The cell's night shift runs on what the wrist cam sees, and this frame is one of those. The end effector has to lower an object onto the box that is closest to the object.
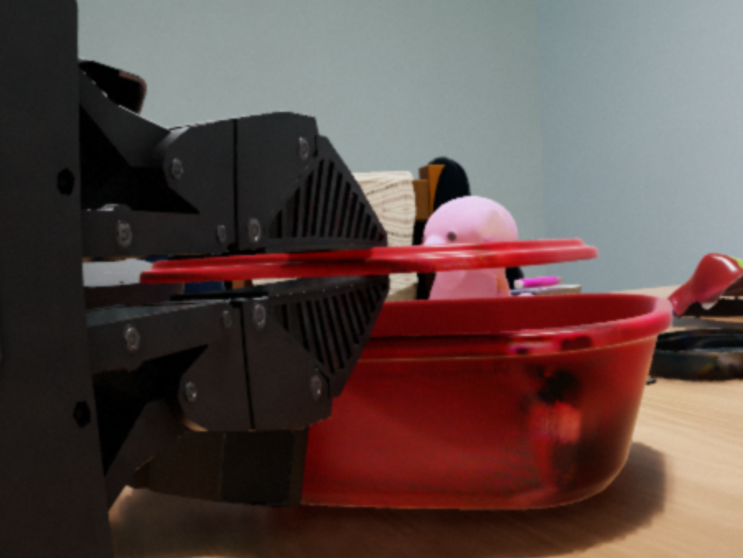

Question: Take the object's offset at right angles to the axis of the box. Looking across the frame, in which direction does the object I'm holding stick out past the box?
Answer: To the left.
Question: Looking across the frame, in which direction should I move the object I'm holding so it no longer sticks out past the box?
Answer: To the right.
